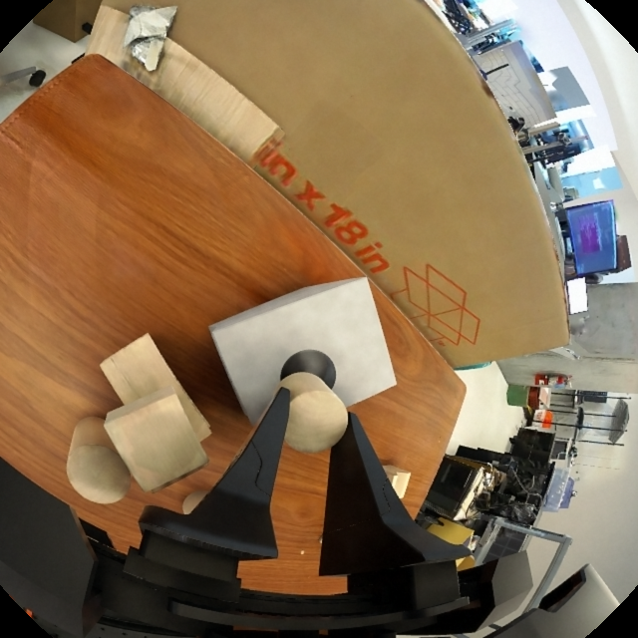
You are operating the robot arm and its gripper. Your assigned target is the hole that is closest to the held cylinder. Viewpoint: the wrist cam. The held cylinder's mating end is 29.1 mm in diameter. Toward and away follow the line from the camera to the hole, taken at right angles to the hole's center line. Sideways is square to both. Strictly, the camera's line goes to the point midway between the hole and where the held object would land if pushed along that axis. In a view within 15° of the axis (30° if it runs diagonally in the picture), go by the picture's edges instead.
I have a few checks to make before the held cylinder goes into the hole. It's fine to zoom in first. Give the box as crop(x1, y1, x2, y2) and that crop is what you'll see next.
crop(220, 320, 360, 460)
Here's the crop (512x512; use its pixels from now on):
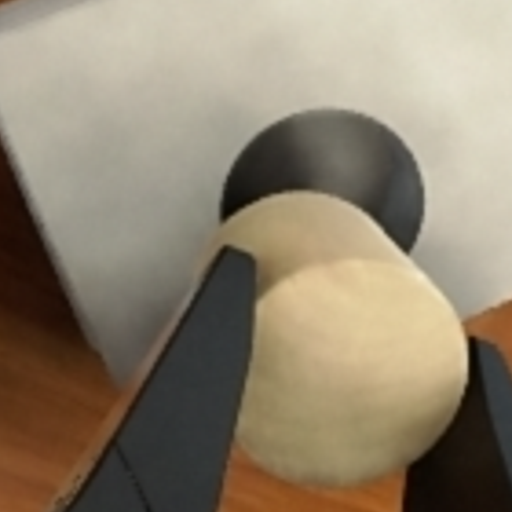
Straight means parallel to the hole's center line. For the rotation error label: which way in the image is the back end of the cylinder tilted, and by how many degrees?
Right, 2°
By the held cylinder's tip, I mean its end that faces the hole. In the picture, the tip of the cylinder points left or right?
left
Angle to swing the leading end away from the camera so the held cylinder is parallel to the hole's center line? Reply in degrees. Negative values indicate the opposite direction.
-1
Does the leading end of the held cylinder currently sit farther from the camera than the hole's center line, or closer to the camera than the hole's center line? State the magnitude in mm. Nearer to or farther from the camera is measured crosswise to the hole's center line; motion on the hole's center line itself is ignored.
Farther, 5 mm
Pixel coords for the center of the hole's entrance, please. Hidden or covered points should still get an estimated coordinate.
[324, 209]
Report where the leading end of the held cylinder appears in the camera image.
[296, 290]
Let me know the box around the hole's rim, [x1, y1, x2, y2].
[220, 108, 424, 304]
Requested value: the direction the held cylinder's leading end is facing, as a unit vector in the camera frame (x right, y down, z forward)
[-0.26, -0.07, 0.96]
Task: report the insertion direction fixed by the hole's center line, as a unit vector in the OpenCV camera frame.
[-0.24, -0.10, 0.97]
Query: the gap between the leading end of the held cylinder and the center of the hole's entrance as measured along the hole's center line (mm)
8 mm
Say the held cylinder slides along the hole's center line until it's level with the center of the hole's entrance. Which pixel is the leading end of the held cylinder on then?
[286, 270]
